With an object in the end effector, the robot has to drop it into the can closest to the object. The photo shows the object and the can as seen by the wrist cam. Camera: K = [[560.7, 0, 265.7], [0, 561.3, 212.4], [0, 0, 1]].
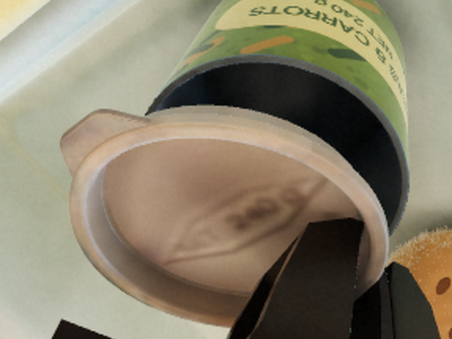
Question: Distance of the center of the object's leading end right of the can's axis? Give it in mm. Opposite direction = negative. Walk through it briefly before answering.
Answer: Leading end at [233, 213], can at [267, 185]
Gap along the axis ≈ 12.4 mm
Pushed straight in, it lands at [244, 179]
Its miss has a component of 23.7 px left
Scale that way ≈ 4.34 px/mm
Offset = 23.7 / 4.34 = 5.5 mm
So: -5.5
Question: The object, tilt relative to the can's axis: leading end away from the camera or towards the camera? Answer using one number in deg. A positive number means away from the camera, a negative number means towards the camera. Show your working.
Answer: If it were straight, the object would be seen about 42° from end-on
It's seen about 50° from end-on
Its rear end leans 50 - 42 = 8° away from the camera, so its leading end points towards the camera
So: -8
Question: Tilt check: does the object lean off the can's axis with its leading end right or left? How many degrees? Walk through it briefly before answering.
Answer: Leading end at [233, 213]
10 mm back along its center line: [226, 250]
If it were straight, that would be at [222, 245]
The difference has a component of 5.2 px right
At about 4.98 px/mm, that's 5.2 / 4.98 = 1.0 mm
Its rear end leans asin(1.0 / 10) = 6° that way, so its leading end points left
So: 6 degrees left
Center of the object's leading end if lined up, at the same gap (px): [258, 219]
